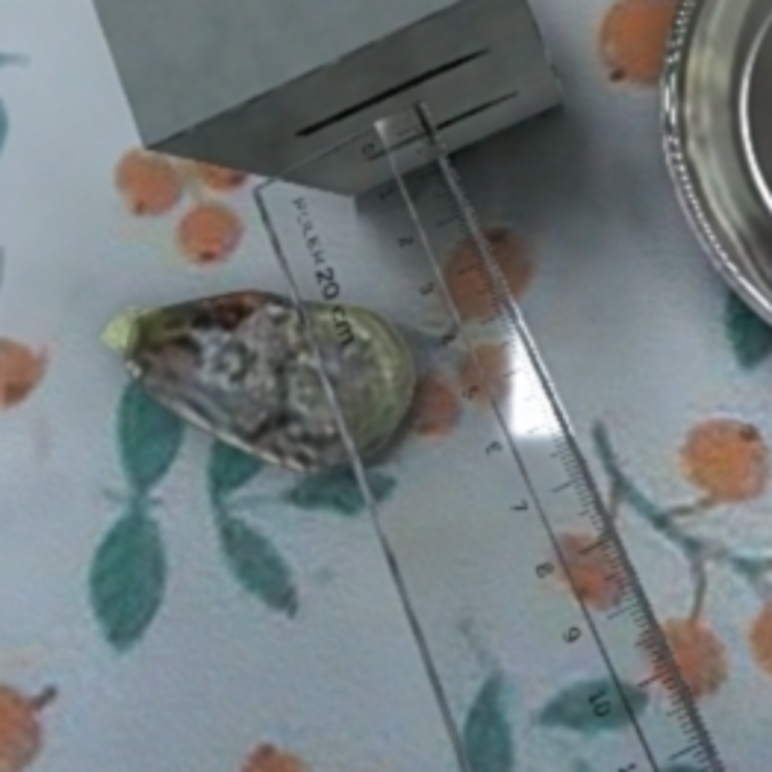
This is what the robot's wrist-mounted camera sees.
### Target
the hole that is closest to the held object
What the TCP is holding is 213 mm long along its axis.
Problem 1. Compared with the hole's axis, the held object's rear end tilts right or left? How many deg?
1 degree right

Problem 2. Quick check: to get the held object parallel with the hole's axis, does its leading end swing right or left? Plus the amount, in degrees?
1 degree right

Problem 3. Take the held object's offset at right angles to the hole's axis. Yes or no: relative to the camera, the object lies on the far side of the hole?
Yes

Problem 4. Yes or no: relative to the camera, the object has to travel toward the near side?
Yes

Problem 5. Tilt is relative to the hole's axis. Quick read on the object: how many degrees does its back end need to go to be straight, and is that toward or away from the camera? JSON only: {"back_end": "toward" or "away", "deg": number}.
{"back_end": "away", "deg": 12}

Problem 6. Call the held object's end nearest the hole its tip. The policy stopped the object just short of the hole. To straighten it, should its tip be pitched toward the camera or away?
Its tip should be pitched toward the camera.
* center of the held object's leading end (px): [334, 143]
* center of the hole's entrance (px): [391, 92]
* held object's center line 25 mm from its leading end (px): [381, 256]
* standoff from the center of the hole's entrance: 4.3 mm
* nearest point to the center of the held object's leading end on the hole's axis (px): [399, 112]
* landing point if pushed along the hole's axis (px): [327, 123]
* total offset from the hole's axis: 14.3 mm
